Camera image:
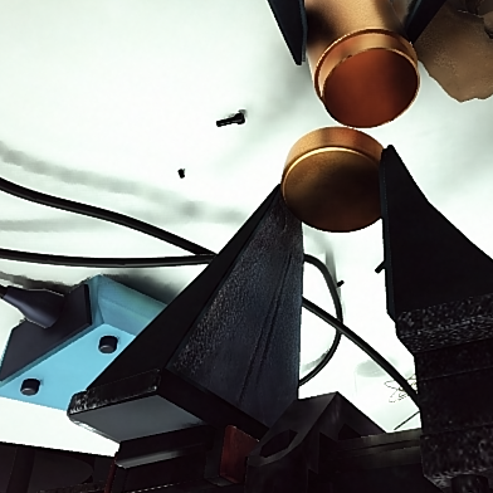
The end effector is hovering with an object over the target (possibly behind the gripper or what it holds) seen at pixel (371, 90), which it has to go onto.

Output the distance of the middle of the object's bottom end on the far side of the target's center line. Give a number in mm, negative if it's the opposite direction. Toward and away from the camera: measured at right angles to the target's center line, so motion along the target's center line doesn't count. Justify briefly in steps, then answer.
Leading end at (338, 172), target at (371, 90)
Gap along the axis ≈ 15.1 mm
Pushed straight on, it lands at (330, 139)
Its miss has a component of 35.0 px further from the camera
Scale that way ≈ 2.4 px/mm
Offset = 35.0 / 2.4 = 14.6 mm
=> 14.6
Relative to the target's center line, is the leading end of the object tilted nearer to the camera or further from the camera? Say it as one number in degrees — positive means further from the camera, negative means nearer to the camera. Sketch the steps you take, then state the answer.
Leading end at (338, 172)
10 mm back along its center line: (336, 192)
If it were straight, that would be at (344, 196)
The difference has a component of 4.5 px nearer to the camera
At about 2.26 px/mm, that's 4.5 / 2.26 = 2.0 mm
Its rear end leans asin(2.0 / 10) = 12° that way, so its leading end points further from the camera
=> 12
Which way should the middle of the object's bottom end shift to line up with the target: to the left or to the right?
Right
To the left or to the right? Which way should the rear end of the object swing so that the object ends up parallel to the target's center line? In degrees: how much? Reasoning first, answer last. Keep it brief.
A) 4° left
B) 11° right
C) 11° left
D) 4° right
Leading end at (338, 172)
10 mm back along its center line: (336, 192)
If it were straight, that would be at (344, 196)
The difference has a component of 6.4 px to the left
At about 3.41 px/mm, that's 6.4 / 3.41 = 1.9 mm
Its rear end leans asin(1.9 / 10) = 11° that way, so its leading end points to the right
=> B
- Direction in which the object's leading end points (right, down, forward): [0.08, -0.60, 0.80]
